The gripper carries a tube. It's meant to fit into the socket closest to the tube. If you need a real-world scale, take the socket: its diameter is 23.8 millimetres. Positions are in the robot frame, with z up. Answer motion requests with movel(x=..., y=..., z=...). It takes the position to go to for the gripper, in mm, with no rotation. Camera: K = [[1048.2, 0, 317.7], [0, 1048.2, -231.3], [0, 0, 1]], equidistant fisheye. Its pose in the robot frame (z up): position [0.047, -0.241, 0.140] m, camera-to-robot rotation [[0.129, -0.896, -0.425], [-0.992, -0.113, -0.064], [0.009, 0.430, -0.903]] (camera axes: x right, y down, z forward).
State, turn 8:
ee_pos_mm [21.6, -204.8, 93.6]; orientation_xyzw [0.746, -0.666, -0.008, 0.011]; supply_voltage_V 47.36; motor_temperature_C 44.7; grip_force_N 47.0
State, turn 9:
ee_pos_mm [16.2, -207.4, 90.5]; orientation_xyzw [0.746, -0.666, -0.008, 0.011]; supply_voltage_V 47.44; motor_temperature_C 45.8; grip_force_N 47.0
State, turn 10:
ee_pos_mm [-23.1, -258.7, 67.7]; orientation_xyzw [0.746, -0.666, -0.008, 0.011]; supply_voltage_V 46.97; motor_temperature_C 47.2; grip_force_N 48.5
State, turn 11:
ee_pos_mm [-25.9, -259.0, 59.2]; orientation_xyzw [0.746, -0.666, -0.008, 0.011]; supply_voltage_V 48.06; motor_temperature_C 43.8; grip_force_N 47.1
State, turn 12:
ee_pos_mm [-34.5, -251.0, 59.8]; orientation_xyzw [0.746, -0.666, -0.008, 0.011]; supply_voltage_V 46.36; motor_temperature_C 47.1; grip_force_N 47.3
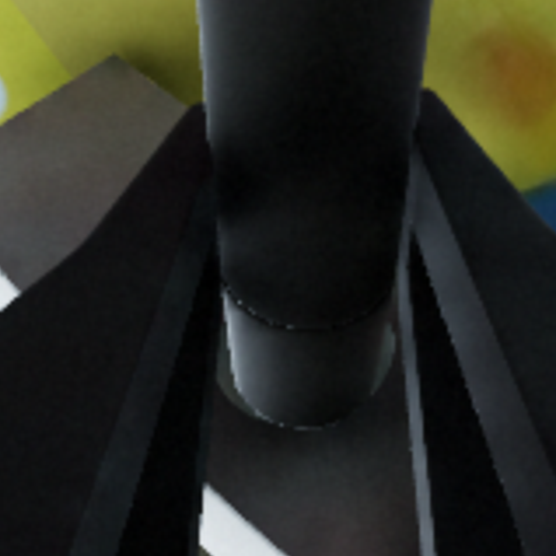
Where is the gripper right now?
[-34.5, -251.0, 59.8]
